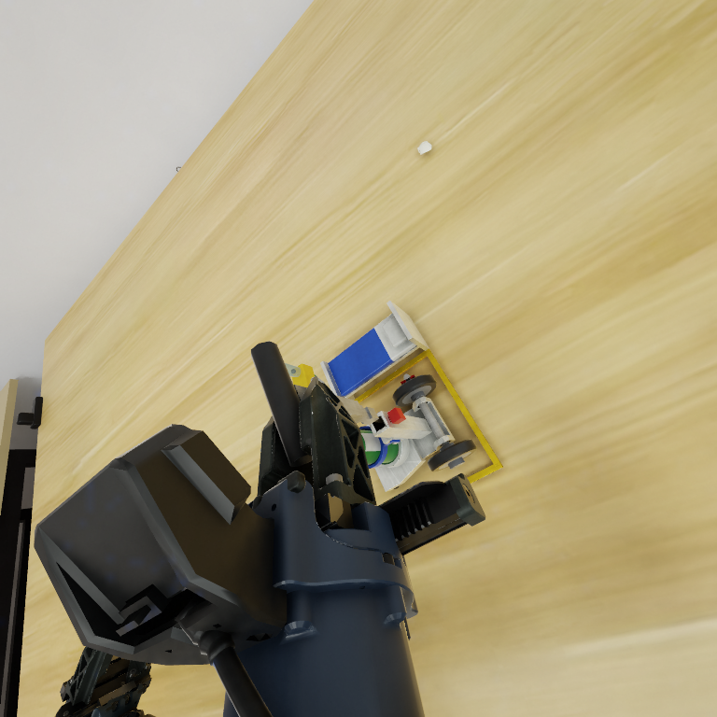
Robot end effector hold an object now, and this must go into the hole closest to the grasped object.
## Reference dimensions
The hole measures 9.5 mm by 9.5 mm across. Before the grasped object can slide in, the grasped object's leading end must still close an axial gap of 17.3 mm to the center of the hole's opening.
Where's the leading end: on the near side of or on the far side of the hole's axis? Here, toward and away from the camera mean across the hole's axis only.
Near side
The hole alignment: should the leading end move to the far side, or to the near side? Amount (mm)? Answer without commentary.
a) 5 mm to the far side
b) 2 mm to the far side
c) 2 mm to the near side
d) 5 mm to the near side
a
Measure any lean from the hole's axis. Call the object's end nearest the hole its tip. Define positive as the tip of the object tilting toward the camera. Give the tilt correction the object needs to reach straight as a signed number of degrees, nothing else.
5
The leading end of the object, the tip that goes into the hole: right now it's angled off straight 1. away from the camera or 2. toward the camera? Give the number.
1
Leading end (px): (373, 417)
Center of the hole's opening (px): (377, 423)
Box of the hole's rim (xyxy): [370, 414, 385, 432]
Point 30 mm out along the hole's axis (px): (357, 421)
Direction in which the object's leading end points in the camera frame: [0.45, 0.23, 0.86]
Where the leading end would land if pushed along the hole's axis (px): (384, 418)
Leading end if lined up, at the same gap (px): (366, 422)
